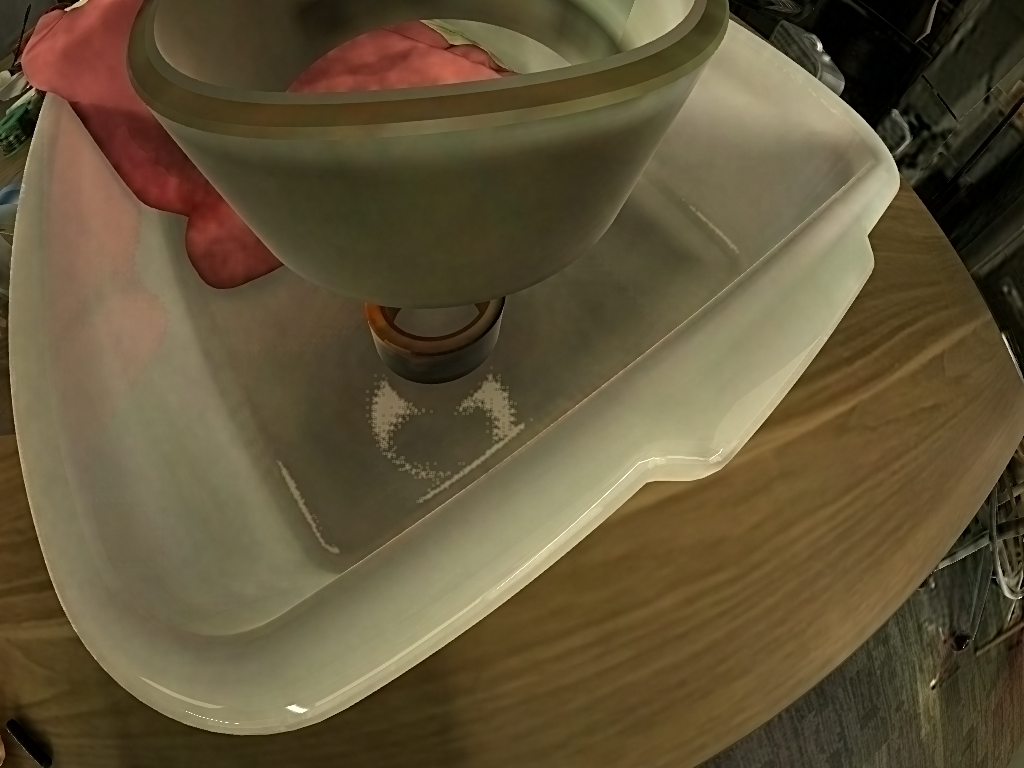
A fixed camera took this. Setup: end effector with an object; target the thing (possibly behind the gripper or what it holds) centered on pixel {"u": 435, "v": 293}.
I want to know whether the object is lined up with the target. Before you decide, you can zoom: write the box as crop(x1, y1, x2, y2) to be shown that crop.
crop(170, 0, 770, 600)
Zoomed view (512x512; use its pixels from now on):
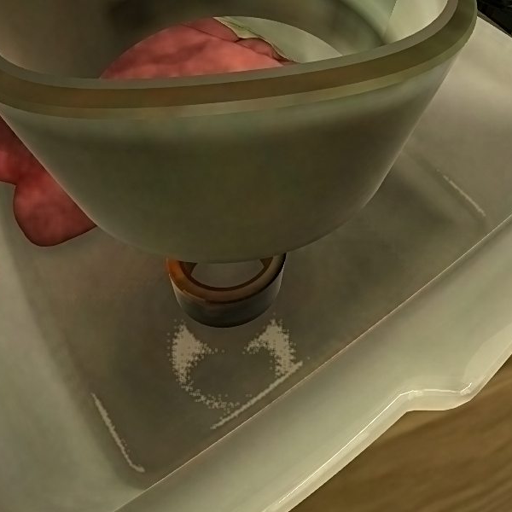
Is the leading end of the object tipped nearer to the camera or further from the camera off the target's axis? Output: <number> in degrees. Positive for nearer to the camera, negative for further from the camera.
-14
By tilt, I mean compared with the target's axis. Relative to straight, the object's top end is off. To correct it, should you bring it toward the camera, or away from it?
away
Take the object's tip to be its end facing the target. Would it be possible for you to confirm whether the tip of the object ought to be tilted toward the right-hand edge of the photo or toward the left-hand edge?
It ought to be tilted toward the left-hand edge.
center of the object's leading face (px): (223, 101)
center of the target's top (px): (226, 250)
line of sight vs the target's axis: 34 degrees
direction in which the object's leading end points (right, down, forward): [-0.09, 0.16, 0.98]
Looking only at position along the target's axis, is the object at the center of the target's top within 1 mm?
no
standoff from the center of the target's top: 67 mm
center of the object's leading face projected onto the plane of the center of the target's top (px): (226, 250)
